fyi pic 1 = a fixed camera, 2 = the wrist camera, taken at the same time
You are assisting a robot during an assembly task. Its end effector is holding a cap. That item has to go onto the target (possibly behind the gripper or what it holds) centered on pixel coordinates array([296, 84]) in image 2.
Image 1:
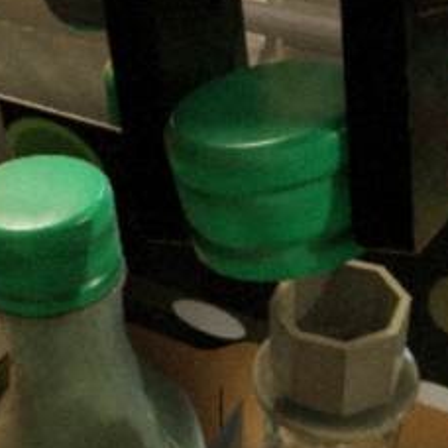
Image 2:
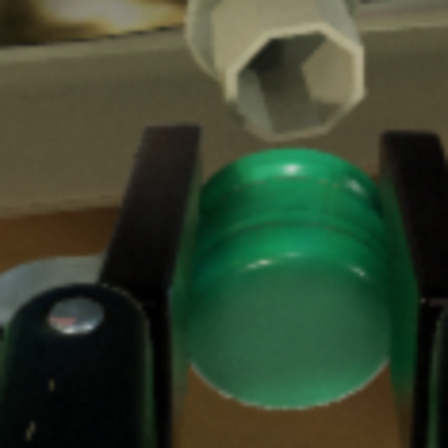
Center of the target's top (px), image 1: [339, 299]
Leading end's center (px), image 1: [291, 224]
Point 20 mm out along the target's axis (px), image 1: [347, 182]
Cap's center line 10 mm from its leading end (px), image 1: [276, 154]
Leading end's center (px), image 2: [288, 224]
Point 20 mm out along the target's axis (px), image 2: [331, 187]
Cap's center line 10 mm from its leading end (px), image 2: [288, 288]
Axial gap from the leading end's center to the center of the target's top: 0.0172 m
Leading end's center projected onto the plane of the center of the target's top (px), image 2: [262, 133]
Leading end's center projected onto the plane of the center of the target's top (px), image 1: [290, 323]
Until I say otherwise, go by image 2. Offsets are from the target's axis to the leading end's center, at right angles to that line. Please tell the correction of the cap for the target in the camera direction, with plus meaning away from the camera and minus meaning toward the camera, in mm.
-6.2 mm
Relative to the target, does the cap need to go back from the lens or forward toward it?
Forward toward the lens, 6.2 mm.
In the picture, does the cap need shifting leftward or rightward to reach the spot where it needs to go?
It needs shifting rightward.
